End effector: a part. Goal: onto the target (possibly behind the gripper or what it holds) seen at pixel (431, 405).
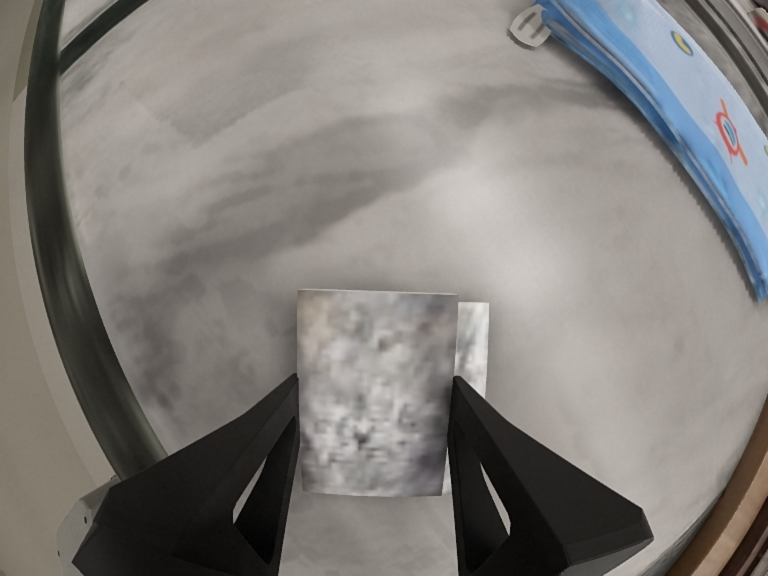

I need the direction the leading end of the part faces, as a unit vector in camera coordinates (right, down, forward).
[-0.01, -0.03, 1.00]
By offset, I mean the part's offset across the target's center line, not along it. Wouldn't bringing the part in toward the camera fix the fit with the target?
No
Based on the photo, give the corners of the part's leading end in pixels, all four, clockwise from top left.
(305,288), (450,293), (436,478), (308,474)
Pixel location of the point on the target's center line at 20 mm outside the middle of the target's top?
(439,422)
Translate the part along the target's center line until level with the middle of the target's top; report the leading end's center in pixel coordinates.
(375,388)
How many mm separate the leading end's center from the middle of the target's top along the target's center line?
7.8 mm
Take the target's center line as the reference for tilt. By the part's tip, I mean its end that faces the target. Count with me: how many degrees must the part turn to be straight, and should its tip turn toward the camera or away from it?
5 degrees, away from the camera.
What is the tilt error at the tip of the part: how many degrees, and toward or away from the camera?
5° toward the camera
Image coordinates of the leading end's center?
(375,393)
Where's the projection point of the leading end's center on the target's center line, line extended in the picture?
(434,411)
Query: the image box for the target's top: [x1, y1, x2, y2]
[373, 299, 489, 495]
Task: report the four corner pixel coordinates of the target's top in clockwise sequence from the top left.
(377,299), (489,301), (476,492), (373,495)
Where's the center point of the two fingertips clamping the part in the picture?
(375,389)
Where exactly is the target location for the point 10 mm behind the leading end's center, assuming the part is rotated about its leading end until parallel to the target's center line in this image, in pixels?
(374,400)
